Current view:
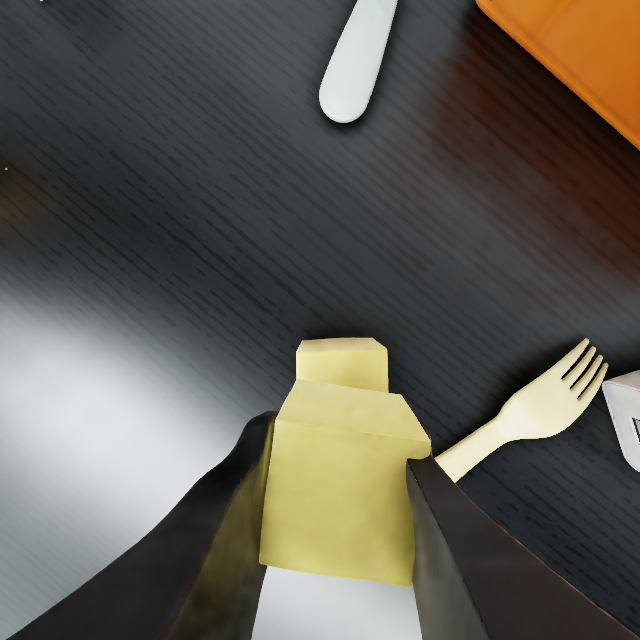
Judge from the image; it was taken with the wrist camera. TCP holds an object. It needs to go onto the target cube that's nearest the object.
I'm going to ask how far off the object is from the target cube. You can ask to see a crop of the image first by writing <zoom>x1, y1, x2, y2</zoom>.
<zoom>290, 290, 530, 530</zoom>
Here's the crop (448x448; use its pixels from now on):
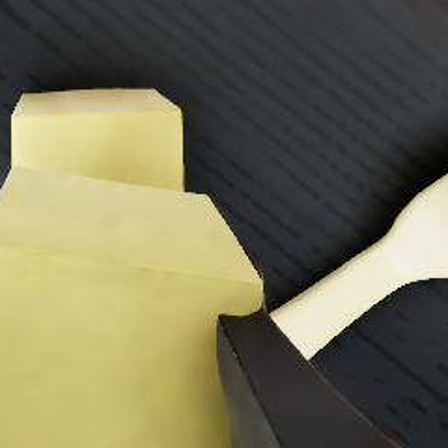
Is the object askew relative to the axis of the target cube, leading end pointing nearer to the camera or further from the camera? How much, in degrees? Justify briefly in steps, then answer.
If it were straight, the object would be seen about 24° from end-on
It's seen about 24° from end-on
Its rear end leans 24 - 24 = 0°
Answer: 0°
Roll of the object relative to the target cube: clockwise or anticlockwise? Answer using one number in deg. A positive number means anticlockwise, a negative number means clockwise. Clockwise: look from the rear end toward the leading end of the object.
-10
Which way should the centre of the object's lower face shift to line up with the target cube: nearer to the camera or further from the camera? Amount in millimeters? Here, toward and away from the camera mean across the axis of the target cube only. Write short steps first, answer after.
Leading end at (98, 273), target cube at (98, 196)
Gap along the axis ≈ 16.9 mm
Pushed straight on, it lands at (96, 237)
Its miss has a component of 41.0 px further from the camera
Scale that way ≈ 4.93 px/mm
Offset = 41.0 / 4.93 = 8.3 mm
Answer: nearer, 8.3 mm
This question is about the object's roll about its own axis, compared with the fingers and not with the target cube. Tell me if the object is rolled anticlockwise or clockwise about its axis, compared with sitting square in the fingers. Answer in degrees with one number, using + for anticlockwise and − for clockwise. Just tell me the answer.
-9
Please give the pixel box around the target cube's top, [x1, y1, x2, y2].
[9, 108, 186, 281]
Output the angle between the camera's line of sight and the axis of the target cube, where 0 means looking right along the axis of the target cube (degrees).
17°
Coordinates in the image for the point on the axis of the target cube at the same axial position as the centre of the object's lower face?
(101, 226)
